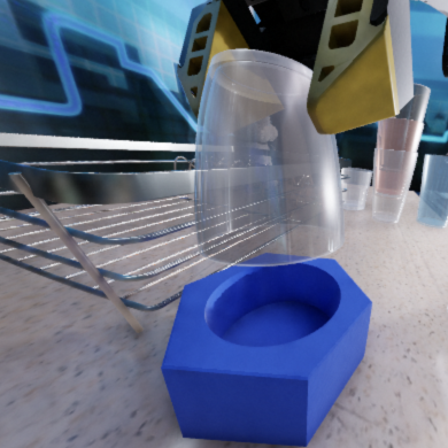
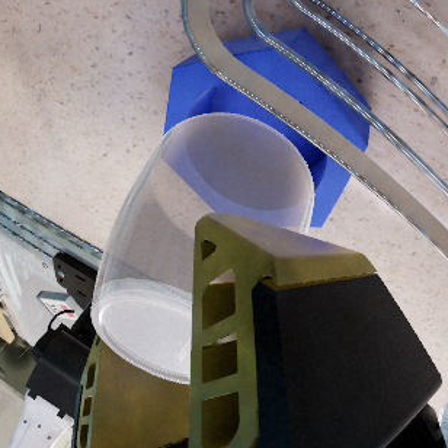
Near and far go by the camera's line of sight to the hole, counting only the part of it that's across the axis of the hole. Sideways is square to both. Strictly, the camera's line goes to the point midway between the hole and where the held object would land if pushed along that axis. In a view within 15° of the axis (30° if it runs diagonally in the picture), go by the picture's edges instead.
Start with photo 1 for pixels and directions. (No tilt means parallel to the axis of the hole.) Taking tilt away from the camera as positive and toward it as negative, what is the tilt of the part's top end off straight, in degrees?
+7°
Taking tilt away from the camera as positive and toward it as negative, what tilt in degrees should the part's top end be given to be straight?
-7°
